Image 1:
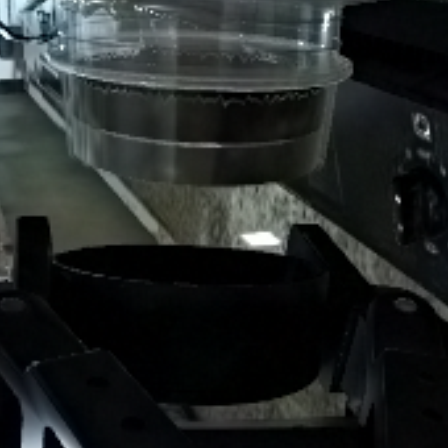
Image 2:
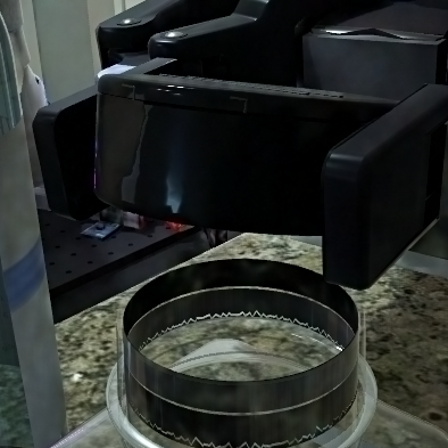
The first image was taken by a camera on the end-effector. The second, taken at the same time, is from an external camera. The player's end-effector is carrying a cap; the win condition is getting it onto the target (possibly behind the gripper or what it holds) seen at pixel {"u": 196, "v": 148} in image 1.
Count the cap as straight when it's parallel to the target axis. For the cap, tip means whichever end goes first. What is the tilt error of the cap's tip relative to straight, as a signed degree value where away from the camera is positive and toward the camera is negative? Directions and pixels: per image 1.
+15°

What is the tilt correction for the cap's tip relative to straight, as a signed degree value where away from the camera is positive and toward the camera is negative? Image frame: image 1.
-15°

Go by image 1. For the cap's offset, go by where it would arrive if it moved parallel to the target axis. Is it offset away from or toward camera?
Toward

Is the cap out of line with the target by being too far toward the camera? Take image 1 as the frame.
Yes
